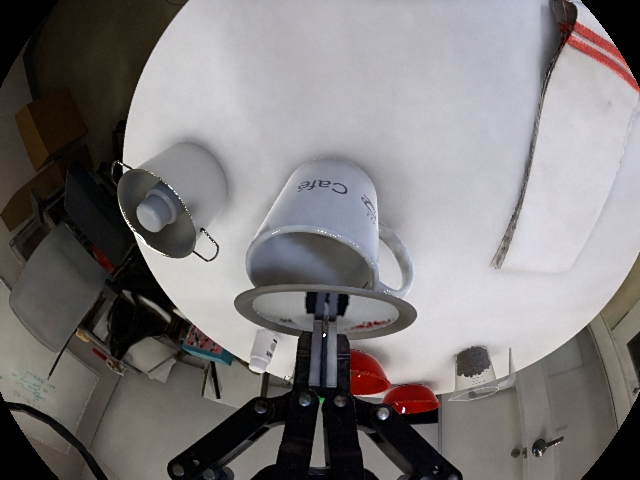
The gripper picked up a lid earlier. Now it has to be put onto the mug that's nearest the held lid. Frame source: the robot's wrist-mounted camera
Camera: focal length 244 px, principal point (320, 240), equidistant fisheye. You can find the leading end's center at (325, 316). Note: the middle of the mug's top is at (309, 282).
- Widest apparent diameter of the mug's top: 136 px
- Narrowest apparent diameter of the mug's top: 87 px
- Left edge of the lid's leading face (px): (249, 306)
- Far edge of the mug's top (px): (303, 317)
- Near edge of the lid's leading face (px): (339, 287)
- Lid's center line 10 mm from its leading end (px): (323, 333)
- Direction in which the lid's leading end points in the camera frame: [0.08, -0.82, 0.56]
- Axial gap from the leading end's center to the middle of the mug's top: 19 mm
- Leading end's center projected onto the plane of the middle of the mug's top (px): (329, 289)
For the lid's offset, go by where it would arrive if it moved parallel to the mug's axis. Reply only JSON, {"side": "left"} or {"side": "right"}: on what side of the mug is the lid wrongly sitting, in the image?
{"side": "right"}
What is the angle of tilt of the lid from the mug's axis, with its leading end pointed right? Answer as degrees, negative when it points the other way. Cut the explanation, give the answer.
-7
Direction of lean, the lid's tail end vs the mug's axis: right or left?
Right
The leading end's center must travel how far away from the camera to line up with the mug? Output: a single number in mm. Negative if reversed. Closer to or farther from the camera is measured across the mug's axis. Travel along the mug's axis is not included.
-2
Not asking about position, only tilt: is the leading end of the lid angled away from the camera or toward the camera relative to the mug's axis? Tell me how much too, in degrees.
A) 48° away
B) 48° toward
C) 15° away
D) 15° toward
D
